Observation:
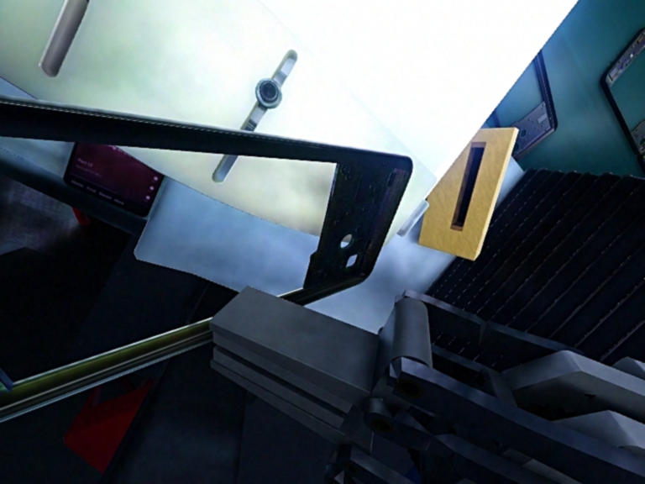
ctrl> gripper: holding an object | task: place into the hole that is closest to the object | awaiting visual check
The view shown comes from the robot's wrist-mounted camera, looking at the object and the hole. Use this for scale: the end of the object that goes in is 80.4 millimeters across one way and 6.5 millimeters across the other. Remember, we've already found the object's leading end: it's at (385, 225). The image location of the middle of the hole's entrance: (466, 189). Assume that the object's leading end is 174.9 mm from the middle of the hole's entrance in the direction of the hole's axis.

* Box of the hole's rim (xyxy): [451, 147, 484, 227]
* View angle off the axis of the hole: 13.4 degrees
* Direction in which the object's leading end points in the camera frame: [0.78, -0.15, 0.60]
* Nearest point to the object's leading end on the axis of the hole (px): (387, 217)
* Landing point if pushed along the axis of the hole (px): (465, 193)

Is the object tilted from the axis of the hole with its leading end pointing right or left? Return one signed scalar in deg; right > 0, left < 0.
7.6

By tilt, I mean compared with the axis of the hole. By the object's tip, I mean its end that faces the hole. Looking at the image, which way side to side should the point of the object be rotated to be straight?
Left

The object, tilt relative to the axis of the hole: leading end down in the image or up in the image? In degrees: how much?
Down, 4.0 degrees

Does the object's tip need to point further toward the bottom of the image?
No

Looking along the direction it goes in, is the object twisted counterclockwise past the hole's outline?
No.

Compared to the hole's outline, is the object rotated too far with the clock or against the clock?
with

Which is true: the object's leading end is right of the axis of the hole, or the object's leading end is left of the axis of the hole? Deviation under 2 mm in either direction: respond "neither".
neither

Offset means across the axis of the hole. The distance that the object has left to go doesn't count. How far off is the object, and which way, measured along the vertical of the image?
5.0 mm toward the bottom

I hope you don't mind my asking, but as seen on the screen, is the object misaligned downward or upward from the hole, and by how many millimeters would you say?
Downward, 5.0 mm
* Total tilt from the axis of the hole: 8.6 degrees
